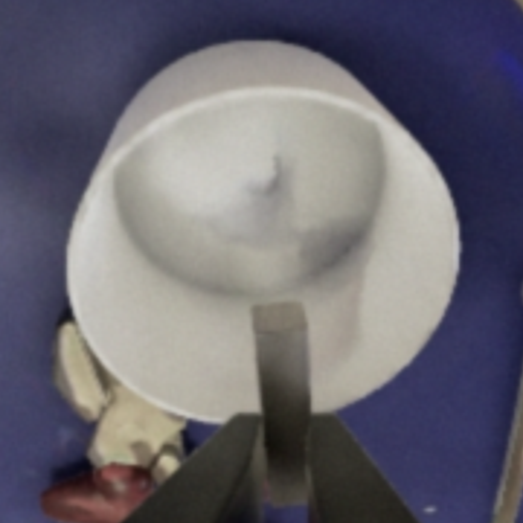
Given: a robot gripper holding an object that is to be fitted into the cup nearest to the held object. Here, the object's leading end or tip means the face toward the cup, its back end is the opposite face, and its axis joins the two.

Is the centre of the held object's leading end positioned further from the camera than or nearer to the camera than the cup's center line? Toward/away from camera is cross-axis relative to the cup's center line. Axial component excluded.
Further
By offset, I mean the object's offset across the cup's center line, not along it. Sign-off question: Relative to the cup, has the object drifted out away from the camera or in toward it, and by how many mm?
Out away from the camera, 5.4 mm
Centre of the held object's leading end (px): (282, 396)
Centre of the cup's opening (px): (266, 280)
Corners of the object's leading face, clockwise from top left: (249, 303), (302, 298), (309, 472), (266, 477)
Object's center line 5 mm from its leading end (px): (285, 418)
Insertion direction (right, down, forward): [-0.10, -0.69, 0.72]
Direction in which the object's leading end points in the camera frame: [-0.11, -0.67, 0.73]
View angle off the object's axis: 40 degrees
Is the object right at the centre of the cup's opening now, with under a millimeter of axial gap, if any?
No
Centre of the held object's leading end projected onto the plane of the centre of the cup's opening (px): (269, 306)
